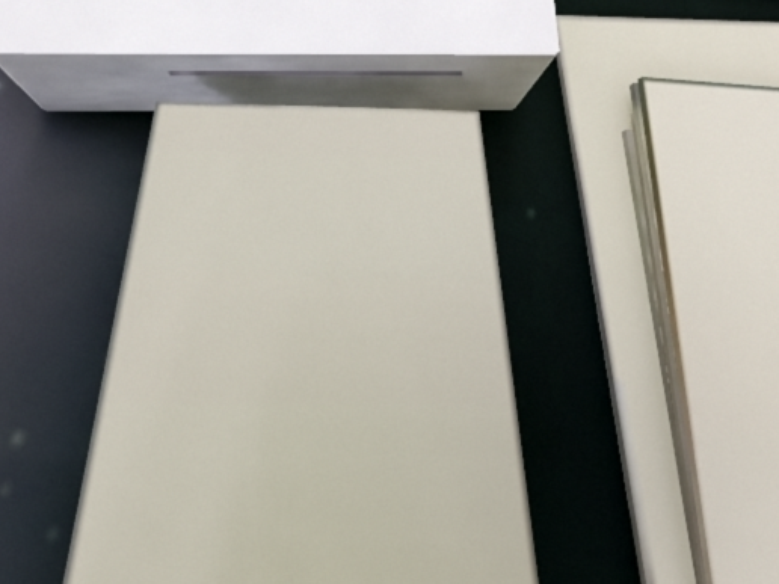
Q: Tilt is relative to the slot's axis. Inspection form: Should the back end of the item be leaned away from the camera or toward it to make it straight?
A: The back end should be leaned 21.1° away from the camera.

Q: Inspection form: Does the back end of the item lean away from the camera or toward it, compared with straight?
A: The back end leans 21.1° toward the camera.

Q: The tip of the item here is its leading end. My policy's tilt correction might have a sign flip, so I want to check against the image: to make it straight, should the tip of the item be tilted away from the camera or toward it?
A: The tip should be tilted toward the camera.

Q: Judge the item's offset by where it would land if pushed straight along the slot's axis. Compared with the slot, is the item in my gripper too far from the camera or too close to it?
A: It's too close to the camera.
